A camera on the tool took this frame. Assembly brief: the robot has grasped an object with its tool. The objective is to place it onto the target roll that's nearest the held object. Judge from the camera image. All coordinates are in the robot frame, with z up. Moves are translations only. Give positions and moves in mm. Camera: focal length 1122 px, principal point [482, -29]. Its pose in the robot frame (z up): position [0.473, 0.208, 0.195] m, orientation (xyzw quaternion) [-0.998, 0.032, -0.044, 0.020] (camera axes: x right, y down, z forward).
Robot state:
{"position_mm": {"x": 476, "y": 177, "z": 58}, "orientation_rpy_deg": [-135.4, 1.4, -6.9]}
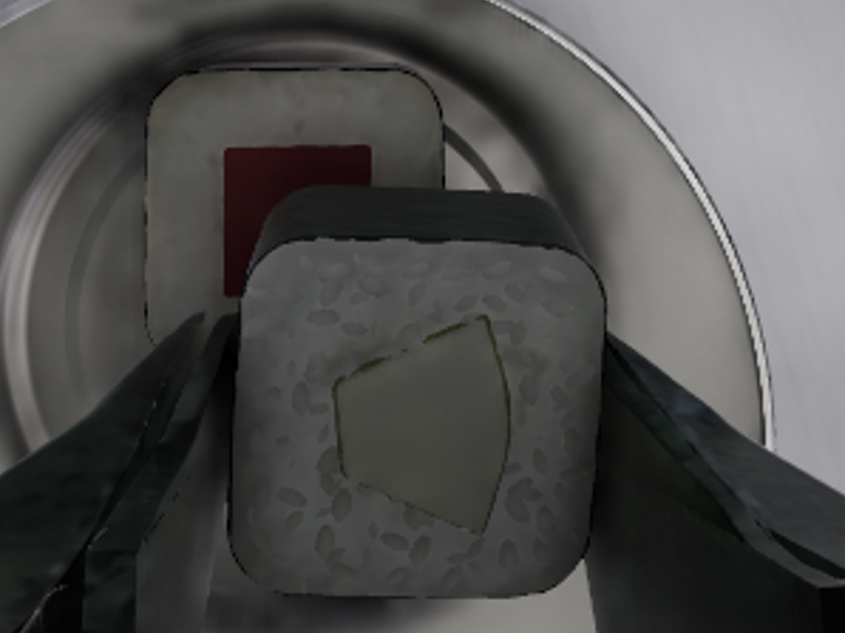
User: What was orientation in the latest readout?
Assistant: [-135.4, 1.4, -6.9]
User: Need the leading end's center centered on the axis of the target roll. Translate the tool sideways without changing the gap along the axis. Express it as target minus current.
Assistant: {"x": -15, "y": 15, "z": 0}
